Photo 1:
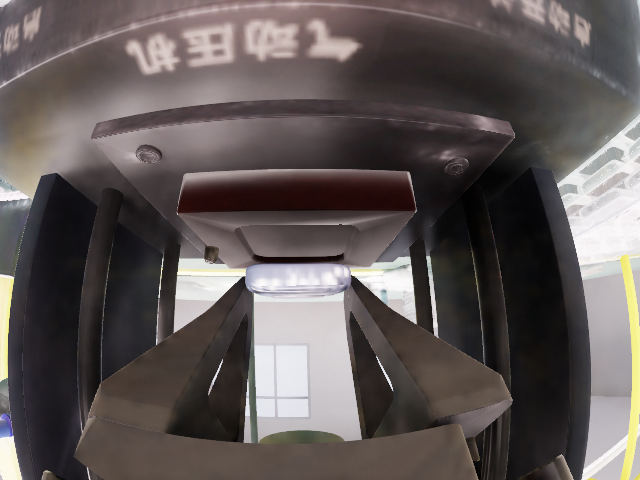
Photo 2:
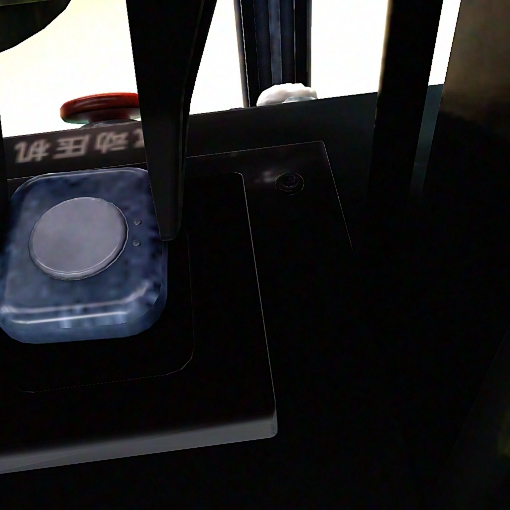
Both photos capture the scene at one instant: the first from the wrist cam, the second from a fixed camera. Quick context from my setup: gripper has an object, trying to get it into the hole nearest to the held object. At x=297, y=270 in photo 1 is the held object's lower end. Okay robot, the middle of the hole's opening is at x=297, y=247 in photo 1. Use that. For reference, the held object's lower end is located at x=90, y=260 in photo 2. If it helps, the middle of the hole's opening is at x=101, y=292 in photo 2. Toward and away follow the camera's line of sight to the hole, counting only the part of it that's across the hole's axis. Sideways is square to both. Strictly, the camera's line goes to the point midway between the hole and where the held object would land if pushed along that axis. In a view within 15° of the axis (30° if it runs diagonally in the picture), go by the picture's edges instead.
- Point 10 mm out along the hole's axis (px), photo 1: x=298, y=270
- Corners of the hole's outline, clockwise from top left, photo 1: x=228, y=225, x=364, y=224, x=345, y=262, x=253, y=263
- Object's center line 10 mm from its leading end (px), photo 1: x=297, y=294
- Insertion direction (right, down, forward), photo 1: [-0.03, -0.94, 0.33]
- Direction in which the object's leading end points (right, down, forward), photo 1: [-0.02, -0.97, 0.22]
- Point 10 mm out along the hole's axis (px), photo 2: x=91, y=268
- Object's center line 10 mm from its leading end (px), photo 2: x=78, y=237
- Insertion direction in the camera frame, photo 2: [0.06, 0.62, 0.78]
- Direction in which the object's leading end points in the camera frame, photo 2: [0.05, 0.53, 0.85]
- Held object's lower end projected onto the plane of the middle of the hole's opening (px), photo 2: x=100, y=285
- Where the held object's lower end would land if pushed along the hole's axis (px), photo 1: x=297, y=246
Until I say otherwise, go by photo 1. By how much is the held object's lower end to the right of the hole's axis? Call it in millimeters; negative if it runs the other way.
-0.4
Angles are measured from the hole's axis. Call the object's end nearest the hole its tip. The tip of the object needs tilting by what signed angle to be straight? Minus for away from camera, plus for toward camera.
-6°
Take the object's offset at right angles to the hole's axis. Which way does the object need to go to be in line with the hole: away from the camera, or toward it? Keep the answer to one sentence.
It needs to go away from the camera.
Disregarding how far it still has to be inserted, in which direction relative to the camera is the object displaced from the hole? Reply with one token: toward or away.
toward
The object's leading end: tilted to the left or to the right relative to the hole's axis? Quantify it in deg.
0°
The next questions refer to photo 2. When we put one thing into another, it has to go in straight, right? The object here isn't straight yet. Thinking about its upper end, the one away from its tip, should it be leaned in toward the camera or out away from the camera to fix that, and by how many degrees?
Out away from the camera, 6 degrees.
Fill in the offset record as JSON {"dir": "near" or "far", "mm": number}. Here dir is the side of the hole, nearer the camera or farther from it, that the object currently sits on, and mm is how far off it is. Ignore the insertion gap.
{"dir": "far", "mm": 2.3}
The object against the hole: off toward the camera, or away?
away
